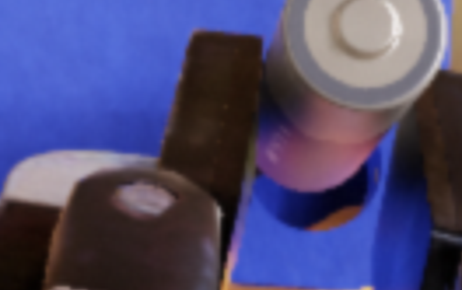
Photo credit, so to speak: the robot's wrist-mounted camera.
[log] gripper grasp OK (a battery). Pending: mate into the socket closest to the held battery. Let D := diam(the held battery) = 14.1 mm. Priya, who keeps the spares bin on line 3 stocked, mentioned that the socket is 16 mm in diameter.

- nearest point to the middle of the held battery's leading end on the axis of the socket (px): [327, 142]
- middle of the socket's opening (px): [314, 162]
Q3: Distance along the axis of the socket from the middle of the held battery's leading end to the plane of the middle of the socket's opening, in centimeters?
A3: Can't tell exactly when looking along the axis: roughly 0.5 to 2.7 cm. A side view would settle it.
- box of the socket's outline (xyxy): [246, 96, 381, 230]
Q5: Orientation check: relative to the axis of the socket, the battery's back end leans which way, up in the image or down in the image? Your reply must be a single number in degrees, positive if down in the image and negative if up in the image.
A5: -0.4
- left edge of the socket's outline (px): [246, 161]
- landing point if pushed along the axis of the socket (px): [295, 149]
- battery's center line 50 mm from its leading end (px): [366, 25]
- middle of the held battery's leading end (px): [307, 128]
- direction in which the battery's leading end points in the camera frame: [-0.08, 0.29, 0.95]
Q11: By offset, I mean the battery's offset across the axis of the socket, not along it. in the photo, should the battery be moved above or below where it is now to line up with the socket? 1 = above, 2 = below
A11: 2
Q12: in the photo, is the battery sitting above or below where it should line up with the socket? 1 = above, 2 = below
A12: 1
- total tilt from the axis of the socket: 0.5 degrees
